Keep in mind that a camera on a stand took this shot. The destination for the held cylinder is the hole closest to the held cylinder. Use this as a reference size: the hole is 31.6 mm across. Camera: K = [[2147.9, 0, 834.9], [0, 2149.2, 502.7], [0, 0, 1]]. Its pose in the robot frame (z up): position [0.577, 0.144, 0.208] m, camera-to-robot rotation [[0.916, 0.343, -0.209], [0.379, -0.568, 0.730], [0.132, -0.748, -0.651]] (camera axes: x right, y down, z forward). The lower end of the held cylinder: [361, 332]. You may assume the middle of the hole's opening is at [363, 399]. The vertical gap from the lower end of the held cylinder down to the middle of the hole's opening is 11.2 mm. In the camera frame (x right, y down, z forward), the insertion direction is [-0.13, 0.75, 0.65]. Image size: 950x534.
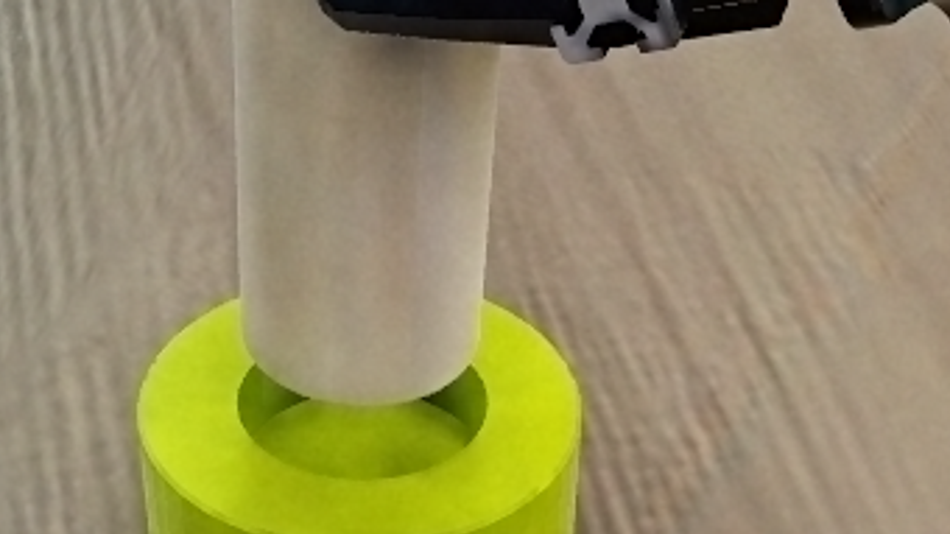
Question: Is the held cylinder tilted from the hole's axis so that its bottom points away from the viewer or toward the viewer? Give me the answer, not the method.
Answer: away

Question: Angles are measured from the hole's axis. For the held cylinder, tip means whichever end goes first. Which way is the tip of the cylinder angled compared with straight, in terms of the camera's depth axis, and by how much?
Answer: Away from the camera, 3°

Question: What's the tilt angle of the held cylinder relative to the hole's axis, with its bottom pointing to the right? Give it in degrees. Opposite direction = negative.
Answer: -2

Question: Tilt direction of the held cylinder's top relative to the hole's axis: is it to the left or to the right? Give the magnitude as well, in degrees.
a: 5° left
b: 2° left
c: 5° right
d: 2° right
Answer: d

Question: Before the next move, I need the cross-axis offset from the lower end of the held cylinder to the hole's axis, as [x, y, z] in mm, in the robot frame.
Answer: [0.0, 0.4, 0.0]

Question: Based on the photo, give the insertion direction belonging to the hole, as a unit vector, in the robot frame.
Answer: [0.00, 0.00, -1.00]

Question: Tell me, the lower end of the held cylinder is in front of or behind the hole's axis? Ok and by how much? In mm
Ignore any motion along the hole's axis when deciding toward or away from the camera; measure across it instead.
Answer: in front, 0.3 mm
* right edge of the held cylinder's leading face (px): [479, 335]
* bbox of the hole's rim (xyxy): [237, 325, 487, 479]
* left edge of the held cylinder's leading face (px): [240, 328]
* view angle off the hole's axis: 51°
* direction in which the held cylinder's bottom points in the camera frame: [-0.17, 0.71, 0.68]
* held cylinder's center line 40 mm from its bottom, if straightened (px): [357, 49]
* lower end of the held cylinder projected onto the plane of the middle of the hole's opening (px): [362, 401]
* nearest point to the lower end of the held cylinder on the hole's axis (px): [362, 330]
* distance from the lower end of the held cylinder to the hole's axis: 0.4 mm
